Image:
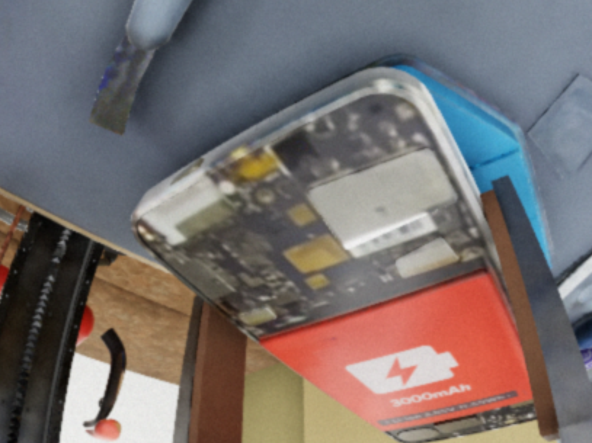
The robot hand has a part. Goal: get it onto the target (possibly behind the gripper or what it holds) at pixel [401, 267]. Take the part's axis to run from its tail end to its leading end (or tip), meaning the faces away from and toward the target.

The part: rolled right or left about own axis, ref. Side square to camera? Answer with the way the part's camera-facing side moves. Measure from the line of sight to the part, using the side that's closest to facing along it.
left

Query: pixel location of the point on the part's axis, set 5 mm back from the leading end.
[409, 347]

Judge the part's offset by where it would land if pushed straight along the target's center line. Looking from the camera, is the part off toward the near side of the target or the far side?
Far side

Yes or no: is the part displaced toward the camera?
No

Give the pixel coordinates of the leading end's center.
[409, 333]

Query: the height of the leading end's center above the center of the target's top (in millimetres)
20.2 mm

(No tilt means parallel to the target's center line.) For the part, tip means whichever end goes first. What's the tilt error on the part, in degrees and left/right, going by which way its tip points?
5° right

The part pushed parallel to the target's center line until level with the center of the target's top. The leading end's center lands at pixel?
[401, 275]

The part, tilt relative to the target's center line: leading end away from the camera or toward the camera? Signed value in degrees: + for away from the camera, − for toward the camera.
11
